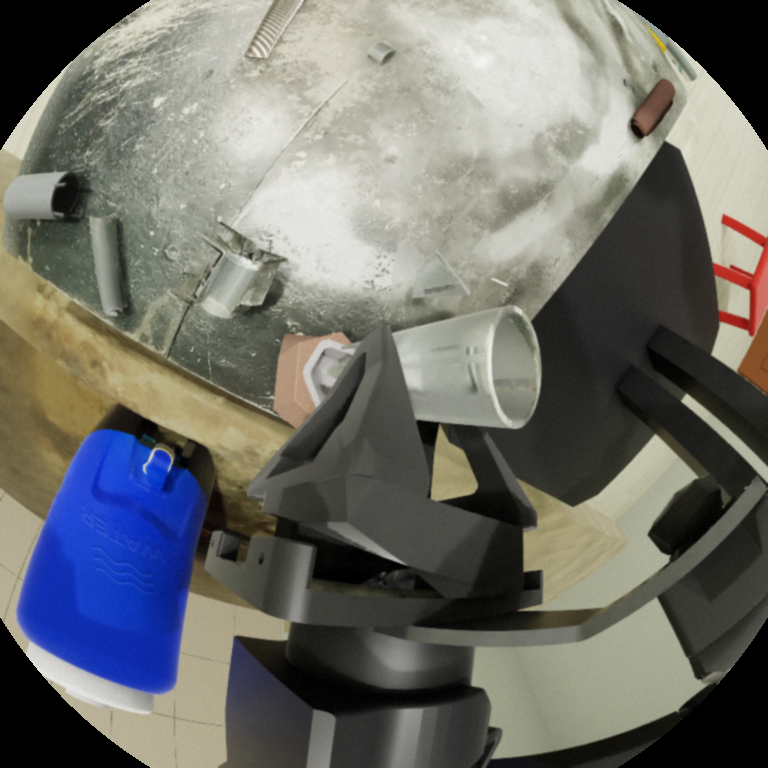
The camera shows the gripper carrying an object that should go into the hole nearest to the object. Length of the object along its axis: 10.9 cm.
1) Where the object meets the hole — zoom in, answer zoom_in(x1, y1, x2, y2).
zoom_in(260, 230, 590, 560)
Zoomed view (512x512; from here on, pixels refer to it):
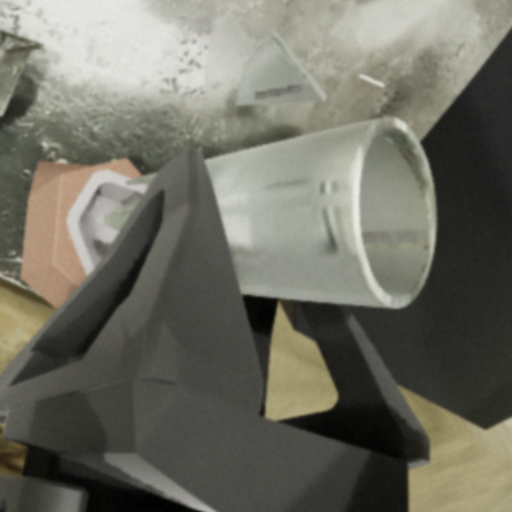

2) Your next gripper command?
Tilt the object's tail end 8.3 degrees up in the image and 15.3 degrees farther from the camera, pivoting on its leading end. Then guide it straight in.
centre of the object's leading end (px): [137, 231]
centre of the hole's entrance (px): [124, 235]
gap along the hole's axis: 8.1 mm
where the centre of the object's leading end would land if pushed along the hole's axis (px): [124, 236]
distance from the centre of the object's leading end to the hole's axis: 0.3 mm
